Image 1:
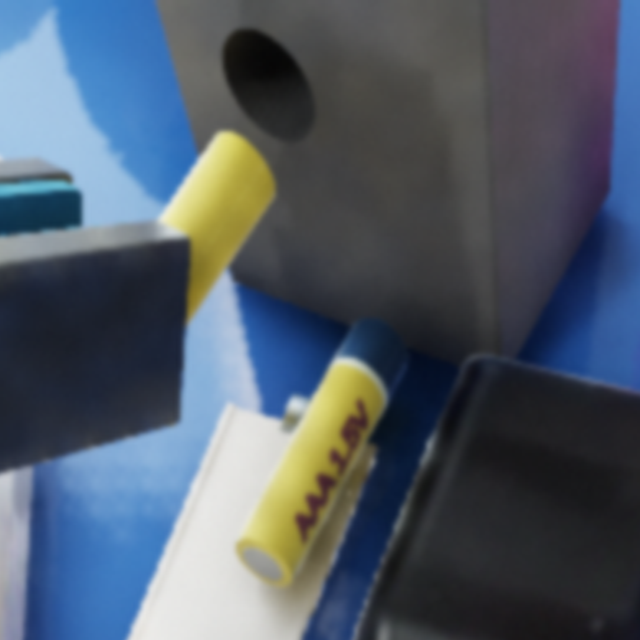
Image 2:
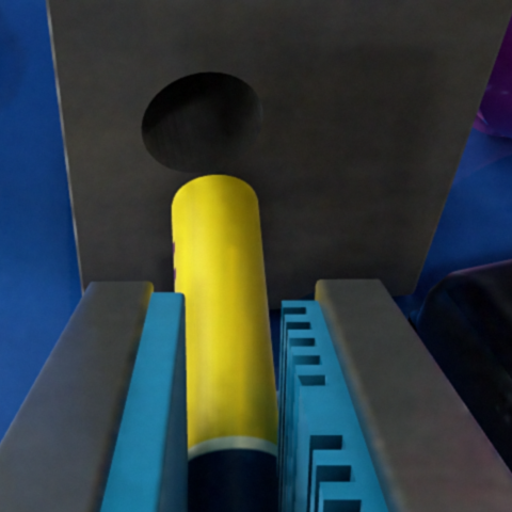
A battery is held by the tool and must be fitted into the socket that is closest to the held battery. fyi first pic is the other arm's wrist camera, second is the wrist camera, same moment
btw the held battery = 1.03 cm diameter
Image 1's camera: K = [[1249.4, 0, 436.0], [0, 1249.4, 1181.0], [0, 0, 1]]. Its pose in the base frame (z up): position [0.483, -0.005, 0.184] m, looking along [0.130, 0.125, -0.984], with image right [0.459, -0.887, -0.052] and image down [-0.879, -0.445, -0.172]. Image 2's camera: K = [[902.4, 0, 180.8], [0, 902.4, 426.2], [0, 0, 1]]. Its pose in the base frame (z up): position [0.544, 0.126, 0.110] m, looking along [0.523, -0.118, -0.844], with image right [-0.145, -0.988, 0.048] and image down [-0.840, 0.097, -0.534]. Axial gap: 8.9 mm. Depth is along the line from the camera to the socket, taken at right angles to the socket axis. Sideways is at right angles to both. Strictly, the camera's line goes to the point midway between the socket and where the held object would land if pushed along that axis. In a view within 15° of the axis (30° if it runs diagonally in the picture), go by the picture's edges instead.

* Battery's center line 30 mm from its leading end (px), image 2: (229, 426)
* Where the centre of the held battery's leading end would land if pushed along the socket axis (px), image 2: (202, 151)
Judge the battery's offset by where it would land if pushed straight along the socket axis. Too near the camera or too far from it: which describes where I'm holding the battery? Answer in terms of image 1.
Too far from it.
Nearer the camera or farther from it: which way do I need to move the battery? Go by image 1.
Nearer the camera.
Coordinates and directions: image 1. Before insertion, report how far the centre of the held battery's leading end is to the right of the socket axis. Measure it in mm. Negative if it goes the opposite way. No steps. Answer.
+2.7
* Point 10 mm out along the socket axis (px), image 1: (235, 142)
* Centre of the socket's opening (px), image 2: (202, 125)
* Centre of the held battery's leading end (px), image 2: (214, 202)
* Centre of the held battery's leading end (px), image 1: (246, 165)
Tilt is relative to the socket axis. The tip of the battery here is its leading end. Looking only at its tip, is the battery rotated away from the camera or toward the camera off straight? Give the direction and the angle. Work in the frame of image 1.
Toward the camera, 8°
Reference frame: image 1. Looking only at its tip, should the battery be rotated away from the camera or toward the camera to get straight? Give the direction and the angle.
Away from the camera, 8°
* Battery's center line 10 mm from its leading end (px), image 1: (208, 221)
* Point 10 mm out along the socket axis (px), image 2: (216, 183)
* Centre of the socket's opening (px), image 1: (269, 87)
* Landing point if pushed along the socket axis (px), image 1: (276, 117)
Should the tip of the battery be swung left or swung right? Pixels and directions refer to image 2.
It should be swung left.
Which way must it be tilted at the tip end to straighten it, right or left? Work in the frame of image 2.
left
